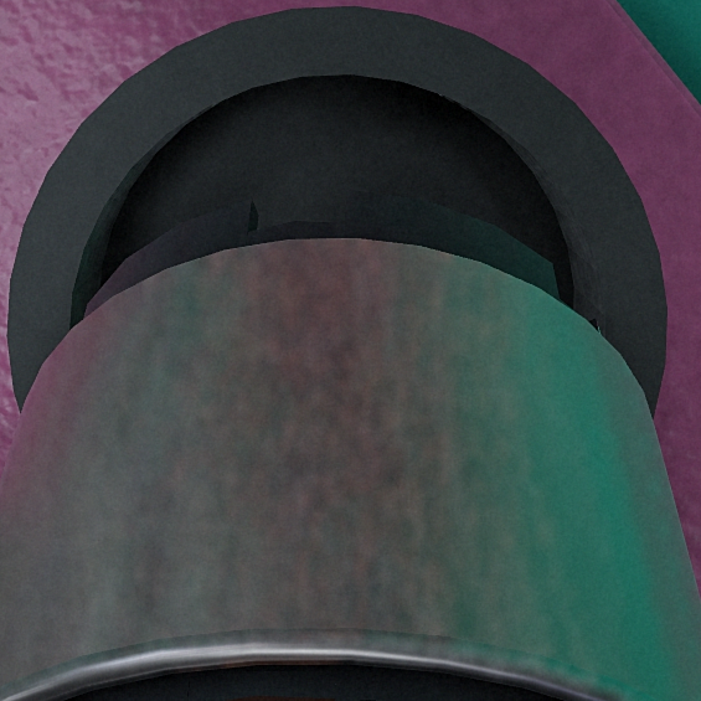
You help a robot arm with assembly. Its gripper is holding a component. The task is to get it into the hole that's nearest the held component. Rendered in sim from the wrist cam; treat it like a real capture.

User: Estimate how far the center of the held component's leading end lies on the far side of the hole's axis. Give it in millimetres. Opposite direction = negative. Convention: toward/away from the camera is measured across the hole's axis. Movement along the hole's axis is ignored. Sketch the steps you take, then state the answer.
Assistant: Leading end at (338, 412), hole at (338, 350)
Gap along the axis ≈ 17.0 mm
Pushed straight in, it lands at (337, 353)
Its miss has a component of 2.7 px away from the camera
Scale that way ≈ 10.62 px/mm
Offset = 2.7 / 10.62 = 0.3 mm
So: 0.3

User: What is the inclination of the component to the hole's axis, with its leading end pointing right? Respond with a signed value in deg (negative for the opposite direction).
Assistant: 2

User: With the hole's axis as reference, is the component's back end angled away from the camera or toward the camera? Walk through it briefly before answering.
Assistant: If it were straight, the component would be seen about 18° from end-on
It's seen about 46° from end-on
Its back end leans 46 - 18 = 28° away from the camera, so its leading end points toward the camera
So: Away
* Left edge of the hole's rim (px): (69, 357)
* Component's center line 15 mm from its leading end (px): (334, 577)
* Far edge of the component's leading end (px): (346, 571)
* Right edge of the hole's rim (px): (606, 343)
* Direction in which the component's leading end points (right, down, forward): [0.02, -0.68, 0.73]
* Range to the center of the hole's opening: 9.9 cm
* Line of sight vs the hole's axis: 15°
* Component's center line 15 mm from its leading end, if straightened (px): (340, 488)
